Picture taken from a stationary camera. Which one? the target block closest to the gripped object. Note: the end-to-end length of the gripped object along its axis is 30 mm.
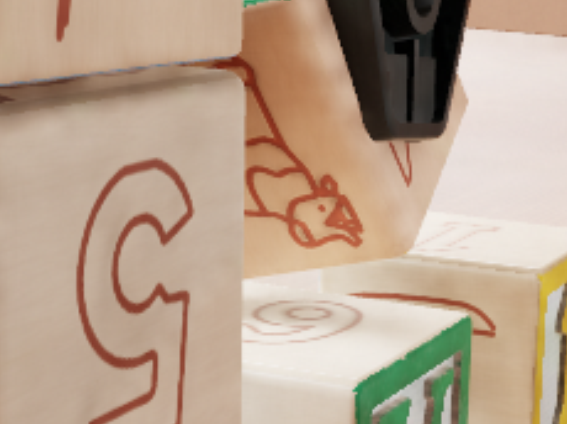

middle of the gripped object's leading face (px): [319, 192]
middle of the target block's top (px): [289, 323]
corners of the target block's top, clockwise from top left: [77, 338], [234, 276], [476, 310], [358, 383]
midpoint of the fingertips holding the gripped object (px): [254, 132]
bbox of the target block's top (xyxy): [77, 276, 476, 383]
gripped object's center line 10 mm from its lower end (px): [284, 116]
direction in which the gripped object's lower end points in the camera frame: [0.29, 0.78, 0.56]
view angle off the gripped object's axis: 61°
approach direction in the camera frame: [-0.05, 0.97, 0.22]
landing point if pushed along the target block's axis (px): [317, 295]
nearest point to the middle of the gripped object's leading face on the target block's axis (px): [291, 213]
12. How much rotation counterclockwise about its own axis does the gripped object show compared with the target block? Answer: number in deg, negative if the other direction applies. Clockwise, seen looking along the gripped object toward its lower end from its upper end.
6
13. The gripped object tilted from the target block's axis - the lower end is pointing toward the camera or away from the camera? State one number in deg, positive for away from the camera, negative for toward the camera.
20
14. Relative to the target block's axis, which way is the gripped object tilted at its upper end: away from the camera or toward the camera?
toward
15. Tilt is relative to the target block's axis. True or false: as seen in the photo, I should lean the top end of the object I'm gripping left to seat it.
False
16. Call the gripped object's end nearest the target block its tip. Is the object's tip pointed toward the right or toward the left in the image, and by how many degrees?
Toward the right, 23°
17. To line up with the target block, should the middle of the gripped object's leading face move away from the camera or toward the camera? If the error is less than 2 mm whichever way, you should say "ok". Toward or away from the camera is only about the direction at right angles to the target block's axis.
toward
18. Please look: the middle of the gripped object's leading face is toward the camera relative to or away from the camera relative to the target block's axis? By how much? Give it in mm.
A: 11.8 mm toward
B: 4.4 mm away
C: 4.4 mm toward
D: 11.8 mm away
D
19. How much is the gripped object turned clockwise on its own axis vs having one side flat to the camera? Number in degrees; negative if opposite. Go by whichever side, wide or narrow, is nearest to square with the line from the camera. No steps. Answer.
30
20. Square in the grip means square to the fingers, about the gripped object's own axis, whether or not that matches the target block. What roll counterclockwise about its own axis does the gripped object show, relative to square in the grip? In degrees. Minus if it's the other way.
3
